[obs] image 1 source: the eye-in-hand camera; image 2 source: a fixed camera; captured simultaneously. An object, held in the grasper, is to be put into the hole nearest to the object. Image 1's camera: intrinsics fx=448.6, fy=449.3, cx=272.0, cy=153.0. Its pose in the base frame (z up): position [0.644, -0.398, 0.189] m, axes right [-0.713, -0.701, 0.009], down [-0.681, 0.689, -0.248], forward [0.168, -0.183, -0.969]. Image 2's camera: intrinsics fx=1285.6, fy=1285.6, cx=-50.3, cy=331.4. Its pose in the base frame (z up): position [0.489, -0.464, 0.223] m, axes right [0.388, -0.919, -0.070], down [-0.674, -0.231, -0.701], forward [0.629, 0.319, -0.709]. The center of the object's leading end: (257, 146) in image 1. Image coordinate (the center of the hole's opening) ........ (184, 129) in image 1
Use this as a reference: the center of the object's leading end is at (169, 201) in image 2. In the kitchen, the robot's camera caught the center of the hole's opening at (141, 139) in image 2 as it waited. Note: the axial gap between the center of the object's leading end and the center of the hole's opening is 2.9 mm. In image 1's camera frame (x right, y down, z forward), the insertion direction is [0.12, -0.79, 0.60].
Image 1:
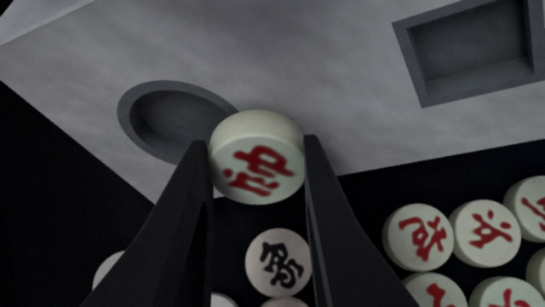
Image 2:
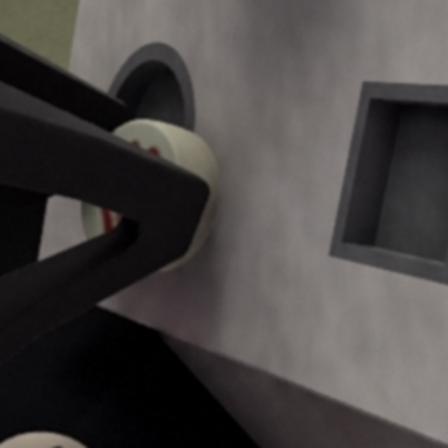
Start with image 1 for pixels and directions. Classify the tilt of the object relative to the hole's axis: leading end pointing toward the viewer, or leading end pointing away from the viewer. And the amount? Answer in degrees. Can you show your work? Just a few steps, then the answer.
Leading end at (257, 146)
10 mm back along its center line: (257, 171)
If it were straight, that would be at (252, 175)
The difference has a component of 4.3 px toward the viewer
At about 2.17 px/mm, that's 4.3 / 2.17 = 2.0 mm
Its rear end leans asin(2.0 / 10) = 12° that way, so its leading end points away from the viewer
=> away, 12 degrees

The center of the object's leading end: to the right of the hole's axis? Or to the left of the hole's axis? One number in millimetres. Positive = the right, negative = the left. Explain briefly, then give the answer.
Leading end at (257, 146), hole at (184, 129)
Gap along the axis ≈ 2.9 mm
Pushed straight in, it lands at (259, 138)
Its miss has a component of 75.0 px to the right
Scale that way ≈ 3.57 px/mm
Offset = 75.0 / 3.57 = 21.0 mm
=> 21.0

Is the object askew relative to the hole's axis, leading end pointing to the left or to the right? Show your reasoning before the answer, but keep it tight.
Leading end at (257, 146)
10 mm back along its center line: (257, 171)
If it were straight, that would be at (252, 175)
The difference has a component of 3.2 px to the right
At about 3.8 px/mm, that's 3.2 / 3.8 = 0.8 mm
Its rear end leans asin(0.8 / 10) = 5° that way, so its leading end points to the left
=> left
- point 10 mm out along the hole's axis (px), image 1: (175, 157)
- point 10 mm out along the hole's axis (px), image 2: (96, 133)
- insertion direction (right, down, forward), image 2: [0.92, 0.07, 0.38]
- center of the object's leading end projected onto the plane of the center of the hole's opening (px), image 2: (182, 203)

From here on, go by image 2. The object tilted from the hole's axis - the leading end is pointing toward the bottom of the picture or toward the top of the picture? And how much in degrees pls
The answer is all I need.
down, 5 degrees

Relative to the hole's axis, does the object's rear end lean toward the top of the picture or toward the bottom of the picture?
up

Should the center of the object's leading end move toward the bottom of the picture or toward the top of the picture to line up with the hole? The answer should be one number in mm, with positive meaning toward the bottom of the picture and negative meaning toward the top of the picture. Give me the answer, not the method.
-10.8

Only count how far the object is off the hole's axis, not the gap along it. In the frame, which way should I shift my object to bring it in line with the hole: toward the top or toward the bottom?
top
